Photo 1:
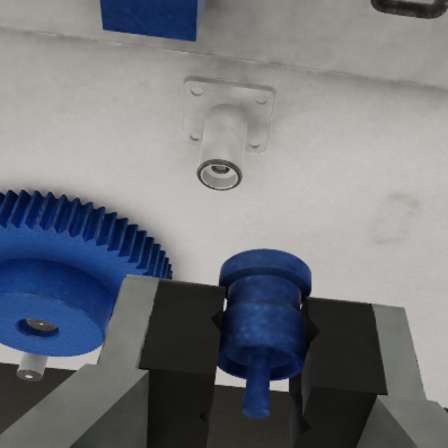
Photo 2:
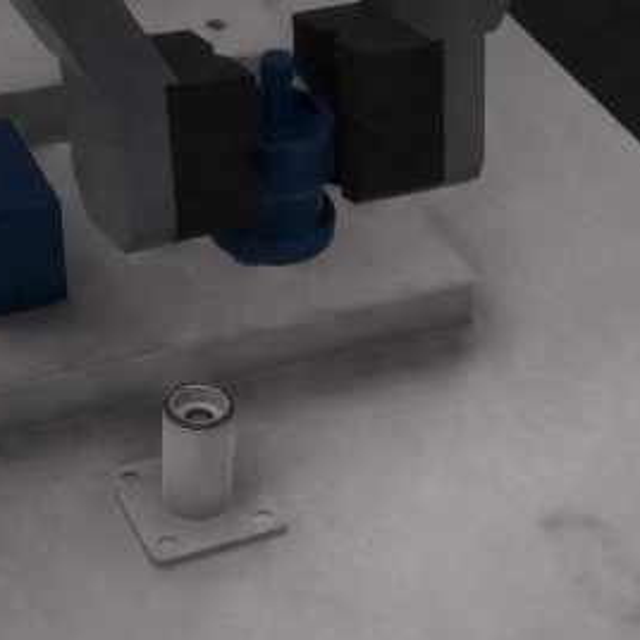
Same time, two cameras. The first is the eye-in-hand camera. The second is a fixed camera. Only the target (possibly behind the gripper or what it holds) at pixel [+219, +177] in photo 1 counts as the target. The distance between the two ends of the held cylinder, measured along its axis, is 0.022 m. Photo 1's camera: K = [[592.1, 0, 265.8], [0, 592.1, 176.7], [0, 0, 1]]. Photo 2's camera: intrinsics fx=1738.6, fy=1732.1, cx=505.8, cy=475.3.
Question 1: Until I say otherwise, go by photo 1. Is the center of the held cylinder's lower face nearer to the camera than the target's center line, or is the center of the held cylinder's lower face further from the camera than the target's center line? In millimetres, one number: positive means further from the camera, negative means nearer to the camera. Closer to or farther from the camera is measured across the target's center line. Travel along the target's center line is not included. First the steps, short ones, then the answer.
Photo 1: leading end at (265, 272), target at (219, 177)
Photo 2: leading end at (270, 230), target at (198, 403)
Let g be the gap along the axis, d the offset away from photo 1's camera, and s the offset to the right in photo 1
s ≈ 9.5 mm
In photo 1 it looks 13.9 mm out along the axis: 0.76 g + 0.65 d - 0.04 s = 13.9
In photo 2 it looks 19.8 mm out along the axis: 0.76 g - 0.6 d + 0.27 s = 19.8
Solving: g = 20.8 mm, d = -2.4 mm
=> -2.4

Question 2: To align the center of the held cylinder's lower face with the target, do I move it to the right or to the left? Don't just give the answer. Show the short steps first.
Leading end at (265, 272), target at (219, 177)
Gap along the axis ≈ 20.8 mm
Pushed straight on, it lands at (272, 173)
Its miss has a component of 52.4 px to the right
Scale that way ≈ 5.49 px/mm
Offset = 52.4 / 5.49 = 9.5 mm
=> left
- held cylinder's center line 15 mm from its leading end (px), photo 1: (260, 363)
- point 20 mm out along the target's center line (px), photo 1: (205, 270)
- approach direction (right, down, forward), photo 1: [0.05, -0.75, 0.66]
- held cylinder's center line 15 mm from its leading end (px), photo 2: (276, 115)
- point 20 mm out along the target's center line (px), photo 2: (201, 266)
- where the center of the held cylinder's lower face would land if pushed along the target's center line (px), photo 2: (263, 371)

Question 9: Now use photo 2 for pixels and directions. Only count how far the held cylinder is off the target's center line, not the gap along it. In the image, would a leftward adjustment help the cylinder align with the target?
Yes

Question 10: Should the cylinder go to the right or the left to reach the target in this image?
The left
